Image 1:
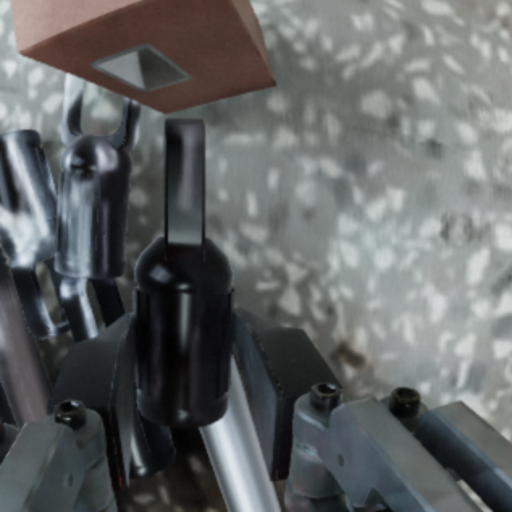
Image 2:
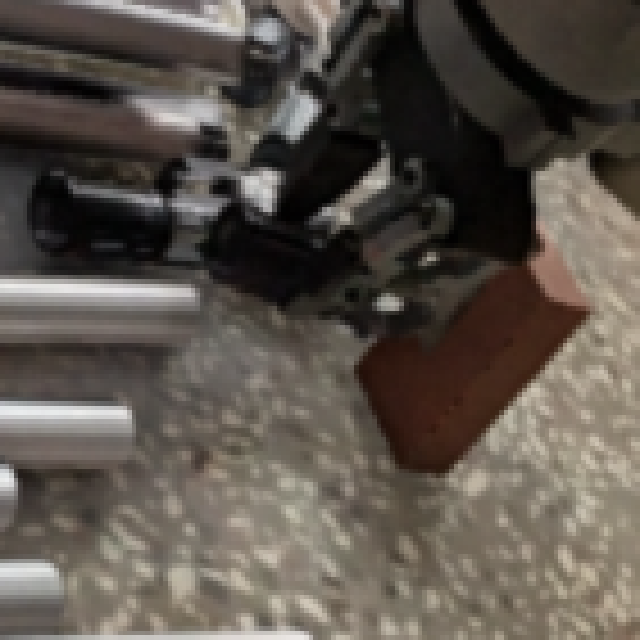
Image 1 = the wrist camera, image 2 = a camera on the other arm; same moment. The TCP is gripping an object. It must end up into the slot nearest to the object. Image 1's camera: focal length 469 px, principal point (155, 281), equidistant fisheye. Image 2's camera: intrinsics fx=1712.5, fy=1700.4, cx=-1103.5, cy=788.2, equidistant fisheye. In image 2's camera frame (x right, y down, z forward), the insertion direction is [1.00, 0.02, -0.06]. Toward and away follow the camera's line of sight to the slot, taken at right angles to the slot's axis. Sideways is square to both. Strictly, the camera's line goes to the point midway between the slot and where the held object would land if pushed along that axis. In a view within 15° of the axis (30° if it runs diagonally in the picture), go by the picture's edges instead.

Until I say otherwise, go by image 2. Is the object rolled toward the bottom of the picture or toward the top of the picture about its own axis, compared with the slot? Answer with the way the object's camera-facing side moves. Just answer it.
down

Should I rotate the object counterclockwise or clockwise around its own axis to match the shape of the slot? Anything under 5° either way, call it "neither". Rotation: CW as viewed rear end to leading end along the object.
counterclockwise

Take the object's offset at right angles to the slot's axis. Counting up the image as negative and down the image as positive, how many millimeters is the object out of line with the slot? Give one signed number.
+7.0 mm

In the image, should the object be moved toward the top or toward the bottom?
Top

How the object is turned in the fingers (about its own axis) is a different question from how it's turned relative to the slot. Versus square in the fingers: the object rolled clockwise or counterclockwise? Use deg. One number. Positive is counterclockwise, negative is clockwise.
+2.3

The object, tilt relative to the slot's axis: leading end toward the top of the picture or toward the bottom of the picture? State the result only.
down

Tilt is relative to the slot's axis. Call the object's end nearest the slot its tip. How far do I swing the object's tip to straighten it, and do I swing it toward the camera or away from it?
11.4°, away from the camera
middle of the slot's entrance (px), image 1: (145, 71)
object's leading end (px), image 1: (184, 121)
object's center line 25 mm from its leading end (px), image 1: (182, 213)
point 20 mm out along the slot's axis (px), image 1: (160, 141)
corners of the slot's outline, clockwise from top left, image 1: (96, 65), (147, 47), (186, 77), (144, 90)
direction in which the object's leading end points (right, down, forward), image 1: [0.02, -0.98, -0.22]
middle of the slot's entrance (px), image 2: (446, 301)
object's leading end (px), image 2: (419, 316)
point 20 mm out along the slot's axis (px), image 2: (409, 292)
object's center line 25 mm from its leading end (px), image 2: (364, 292)
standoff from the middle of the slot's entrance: 15.5 mm
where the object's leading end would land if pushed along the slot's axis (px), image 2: (448, 323)
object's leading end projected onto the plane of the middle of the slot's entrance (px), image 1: (172, 68)

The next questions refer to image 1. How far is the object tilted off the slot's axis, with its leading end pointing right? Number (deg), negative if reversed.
+13.0

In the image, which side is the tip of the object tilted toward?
Right

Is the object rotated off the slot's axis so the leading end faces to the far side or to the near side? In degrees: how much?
5.2° to the near side

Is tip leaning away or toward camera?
toward
